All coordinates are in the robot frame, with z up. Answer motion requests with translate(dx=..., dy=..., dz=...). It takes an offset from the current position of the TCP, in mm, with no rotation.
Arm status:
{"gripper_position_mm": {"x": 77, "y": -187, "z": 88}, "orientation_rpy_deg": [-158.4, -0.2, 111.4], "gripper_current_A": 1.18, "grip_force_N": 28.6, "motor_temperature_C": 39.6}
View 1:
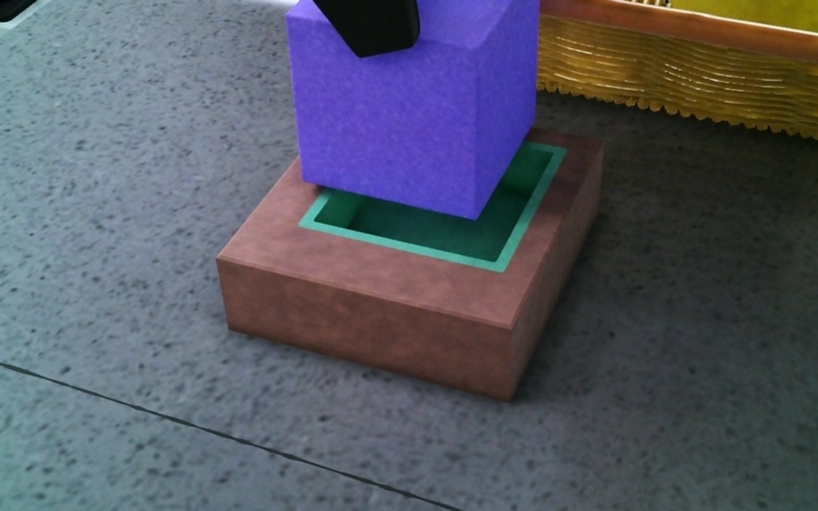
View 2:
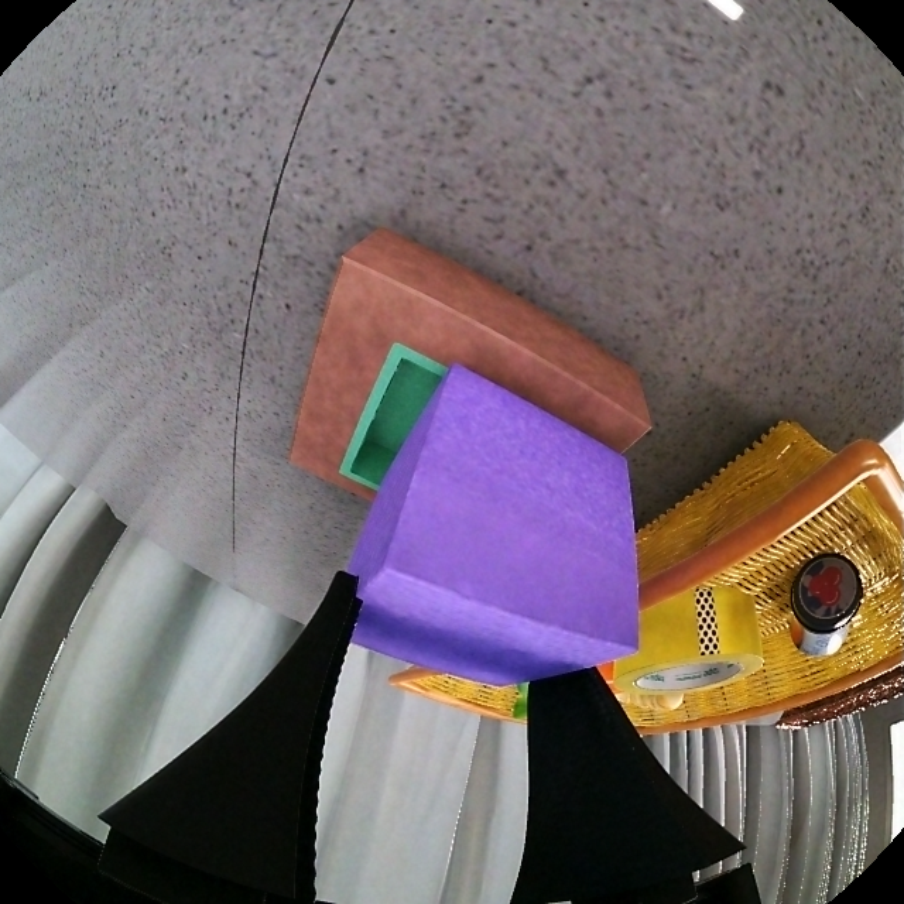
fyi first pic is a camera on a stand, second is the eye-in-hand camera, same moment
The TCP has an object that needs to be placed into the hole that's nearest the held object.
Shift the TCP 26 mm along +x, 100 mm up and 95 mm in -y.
translate(dx=26, dy=-95, dz=100)
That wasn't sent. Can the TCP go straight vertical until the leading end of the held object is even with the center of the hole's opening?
translate(dx=0, dy=0, dz=-4)
